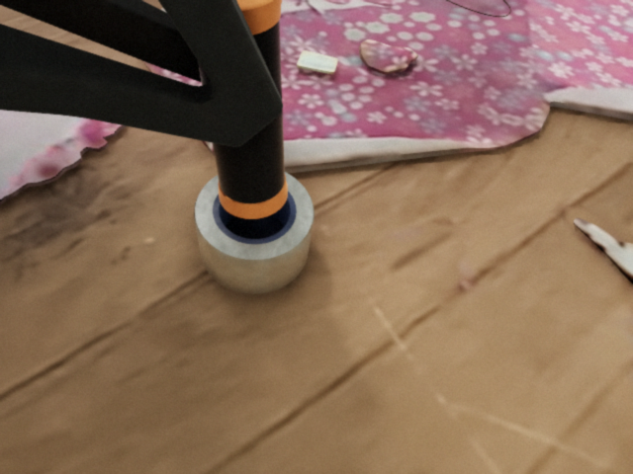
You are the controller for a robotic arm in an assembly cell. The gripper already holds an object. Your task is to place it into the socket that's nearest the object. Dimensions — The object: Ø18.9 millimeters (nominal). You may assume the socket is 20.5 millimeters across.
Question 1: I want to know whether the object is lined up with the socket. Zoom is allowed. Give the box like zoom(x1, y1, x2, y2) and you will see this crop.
zoom(170, 130, 330, 290)
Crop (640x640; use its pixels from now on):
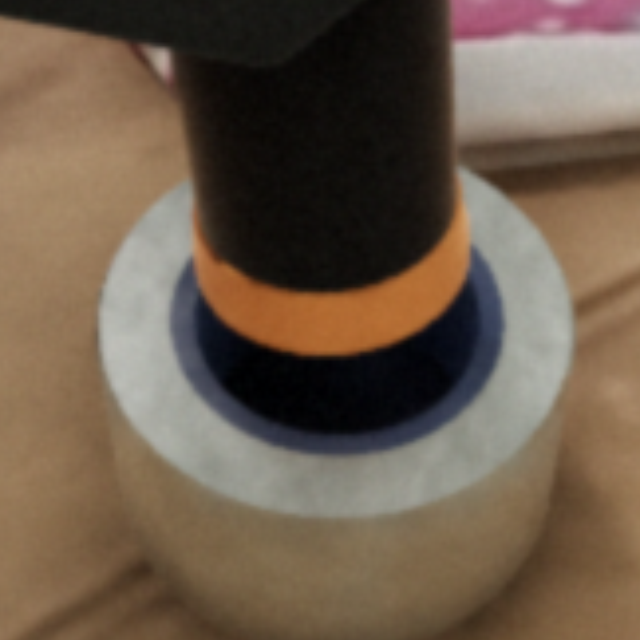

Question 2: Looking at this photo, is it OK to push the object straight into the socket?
Not yet. Swing the object's back end 4° to the right and 6° nearer to the camera, pivoting on its lower end. Then slide it straight in.

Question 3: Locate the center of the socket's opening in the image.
[338, 315]

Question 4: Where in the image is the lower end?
[333, 257]

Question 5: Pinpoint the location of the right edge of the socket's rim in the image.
[480, 316]

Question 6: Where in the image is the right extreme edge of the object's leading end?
[470, 252]

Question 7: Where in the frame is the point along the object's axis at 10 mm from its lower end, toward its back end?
[322, 151]

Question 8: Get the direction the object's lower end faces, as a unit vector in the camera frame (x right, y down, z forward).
[-0.03, 0.63, 0.77]

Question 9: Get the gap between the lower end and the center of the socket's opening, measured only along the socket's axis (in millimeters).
6.6

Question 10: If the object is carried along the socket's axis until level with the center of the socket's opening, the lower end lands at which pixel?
[334, 313]

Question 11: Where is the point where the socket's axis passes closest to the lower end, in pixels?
[338, 260]
